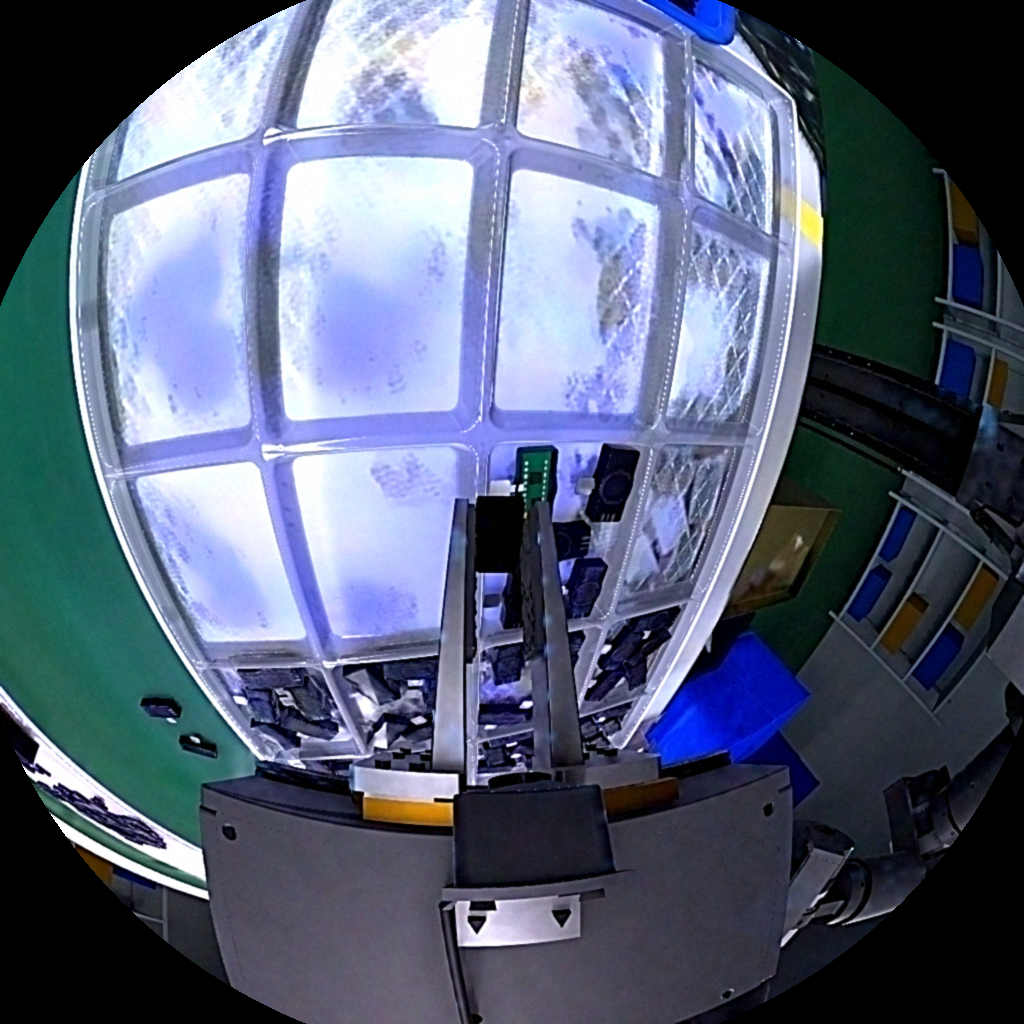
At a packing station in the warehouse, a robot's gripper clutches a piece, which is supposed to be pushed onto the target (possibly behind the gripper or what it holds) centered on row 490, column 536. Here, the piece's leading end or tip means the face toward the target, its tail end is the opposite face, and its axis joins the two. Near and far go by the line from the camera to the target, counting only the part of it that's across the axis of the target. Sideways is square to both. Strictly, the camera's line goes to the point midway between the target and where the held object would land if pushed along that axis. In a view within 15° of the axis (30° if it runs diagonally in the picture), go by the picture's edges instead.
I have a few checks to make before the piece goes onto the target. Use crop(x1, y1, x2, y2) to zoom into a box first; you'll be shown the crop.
crop(370, 350, 630, 610)
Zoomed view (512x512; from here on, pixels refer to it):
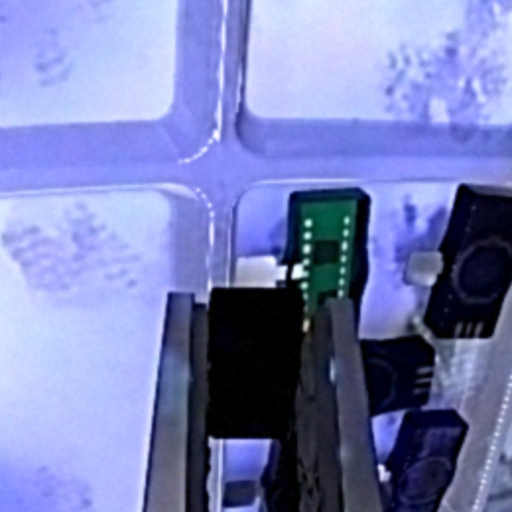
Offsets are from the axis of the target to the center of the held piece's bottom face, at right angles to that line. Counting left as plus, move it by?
-20.2 mm
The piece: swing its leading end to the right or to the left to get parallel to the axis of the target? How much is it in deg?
Left, 16.1 deg
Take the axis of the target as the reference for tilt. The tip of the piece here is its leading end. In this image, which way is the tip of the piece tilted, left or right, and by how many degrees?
Right, 16.1 degrees
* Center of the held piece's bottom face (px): x=252, y=365
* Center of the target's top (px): x=328, y=276
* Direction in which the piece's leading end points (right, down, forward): [-0.06, -0.63, 0.77]
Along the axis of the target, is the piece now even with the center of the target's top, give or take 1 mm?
No
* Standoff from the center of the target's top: 17.1 mm
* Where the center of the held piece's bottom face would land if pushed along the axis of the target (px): x=229, y=317
